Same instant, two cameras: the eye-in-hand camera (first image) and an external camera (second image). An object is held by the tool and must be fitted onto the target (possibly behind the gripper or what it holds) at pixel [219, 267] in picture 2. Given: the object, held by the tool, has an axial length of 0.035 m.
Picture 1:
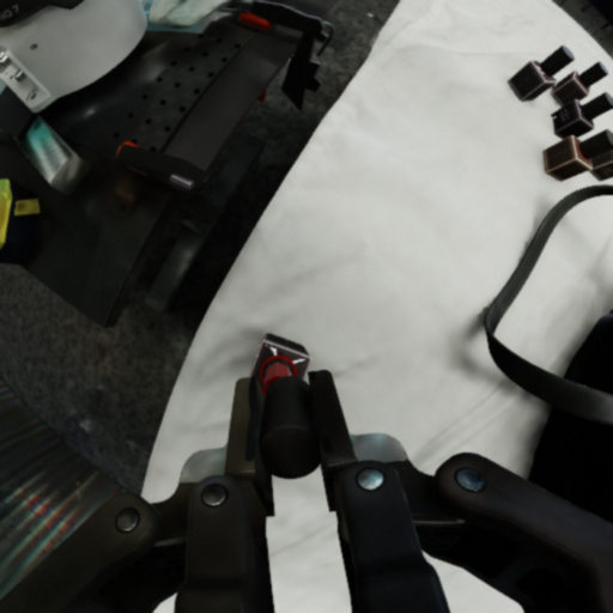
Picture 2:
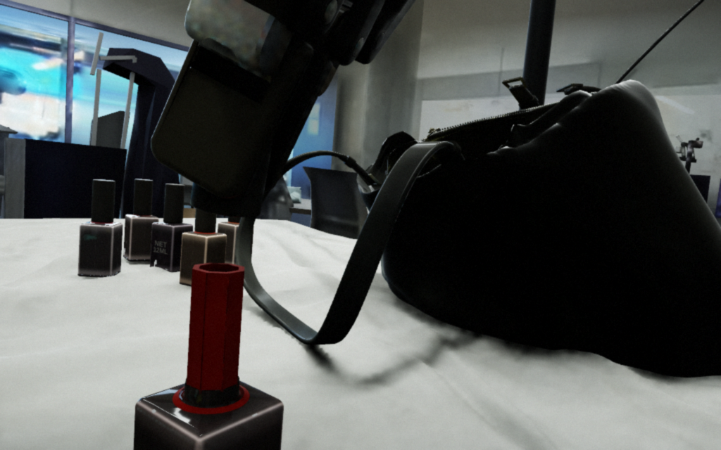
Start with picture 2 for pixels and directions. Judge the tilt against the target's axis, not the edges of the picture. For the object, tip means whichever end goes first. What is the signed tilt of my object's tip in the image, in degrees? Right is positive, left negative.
-5°
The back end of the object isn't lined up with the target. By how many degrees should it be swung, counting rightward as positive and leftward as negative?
-5°
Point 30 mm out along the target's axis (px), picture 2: (227, 142)
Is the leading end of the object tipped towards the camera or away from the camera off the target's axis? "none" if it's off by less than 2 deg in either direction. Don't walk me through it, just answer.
Away
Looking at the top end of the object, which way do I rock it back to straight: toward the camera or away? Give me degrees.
Away from the camera, 6°
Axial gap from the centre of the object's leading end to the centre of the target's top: 13.9 mm
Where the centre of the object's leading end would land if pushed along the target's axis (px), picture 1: (287, 387)
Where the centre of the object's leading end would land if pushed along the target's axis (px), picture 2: (221, 264)
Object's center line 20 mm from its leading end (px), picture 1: (289, 426)
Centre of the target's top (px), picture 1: (278, 391)
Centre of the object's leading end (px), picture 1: (289, 398)
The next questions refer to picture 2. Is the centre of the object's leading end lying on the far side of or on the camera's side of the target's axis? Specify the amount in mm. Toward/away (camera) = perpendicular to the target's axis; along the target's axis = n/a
Far side, 3.9 mm
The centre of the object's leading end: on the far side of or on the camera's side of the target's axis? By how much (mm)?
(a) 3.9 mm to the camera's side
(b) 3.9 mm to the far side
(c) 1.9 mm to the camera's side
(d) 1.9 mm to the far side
b
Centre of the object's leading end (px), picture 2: (225, 209)
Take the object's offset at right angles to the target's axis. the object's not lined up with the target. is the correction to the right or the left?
to the left
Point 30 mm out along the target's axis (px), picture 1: (279, 418)
